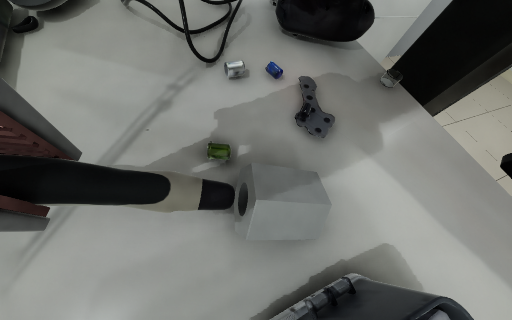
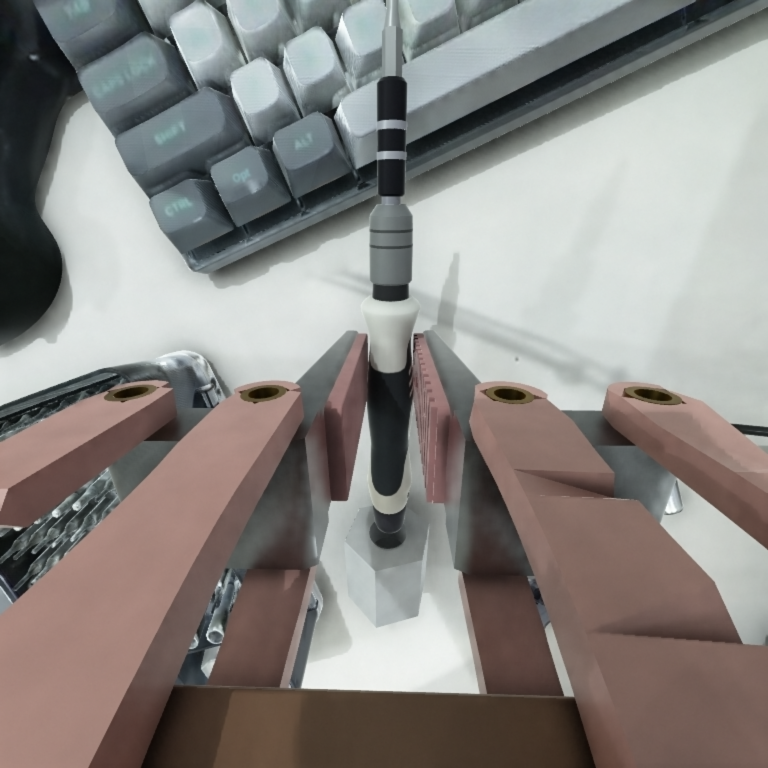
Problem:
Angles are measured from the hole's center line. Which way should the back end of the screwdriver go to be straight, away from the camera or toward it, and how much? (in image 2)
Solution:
Away from the camera, 3 degrees.

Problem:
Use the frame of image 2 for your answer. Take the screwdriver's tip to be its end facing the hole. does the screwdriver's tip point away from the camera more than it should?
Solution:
yes
